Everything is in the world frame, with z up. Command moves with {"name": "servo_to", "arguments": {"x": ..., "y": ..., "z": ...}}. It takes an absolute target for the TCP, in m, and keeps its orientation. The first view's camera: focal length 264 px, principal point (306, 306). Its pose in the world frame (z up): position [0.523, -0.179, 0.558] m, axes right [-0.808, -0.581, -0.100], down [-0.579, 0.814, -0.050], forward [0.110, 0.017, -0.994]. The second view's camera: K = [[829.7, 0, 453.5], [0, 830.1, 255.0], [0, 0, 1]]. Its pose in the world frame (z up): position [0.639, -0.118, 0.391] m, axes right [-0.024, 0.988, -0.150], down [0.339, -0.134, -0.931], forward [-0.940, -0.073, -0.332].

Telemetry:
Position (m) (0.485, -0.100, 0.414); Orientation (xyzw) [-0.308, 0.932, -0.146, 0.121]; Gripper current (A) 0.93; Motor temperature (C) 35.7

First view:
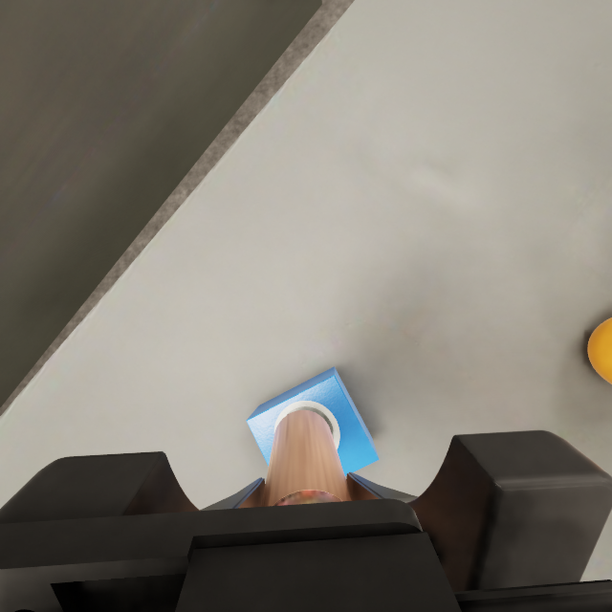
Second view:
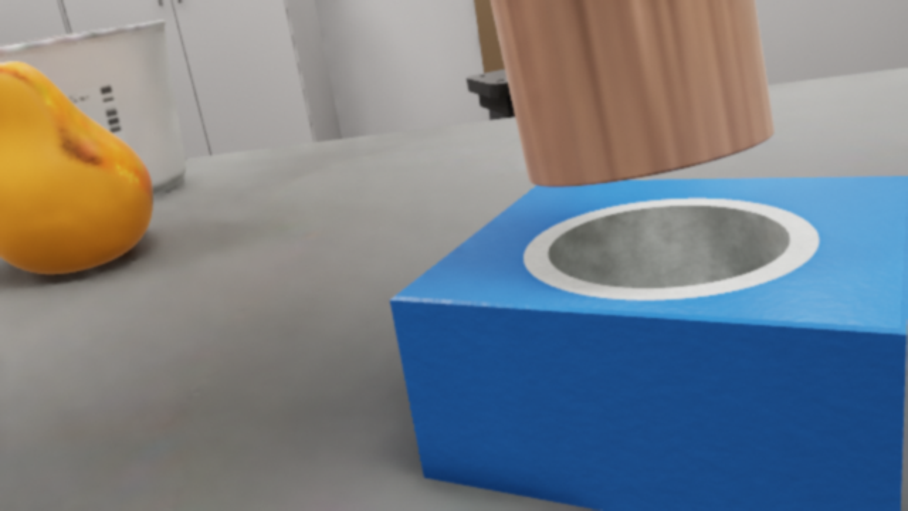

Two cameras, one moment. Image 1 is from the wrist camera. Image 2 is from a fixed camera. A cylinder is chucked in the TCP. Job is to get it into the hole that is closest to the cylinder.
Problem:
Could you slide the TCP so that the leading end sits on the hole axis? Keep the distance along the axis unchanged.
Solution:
{"name": "servo_to", "arguments": {"x": 0.482, "y": -0.097, "z": 0.414}}
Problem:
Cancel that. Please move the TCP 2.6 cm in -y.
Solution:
{"name": "servo_to", "arguments": {"x": 0.485, "y": -0.126, "z": 0.414}}
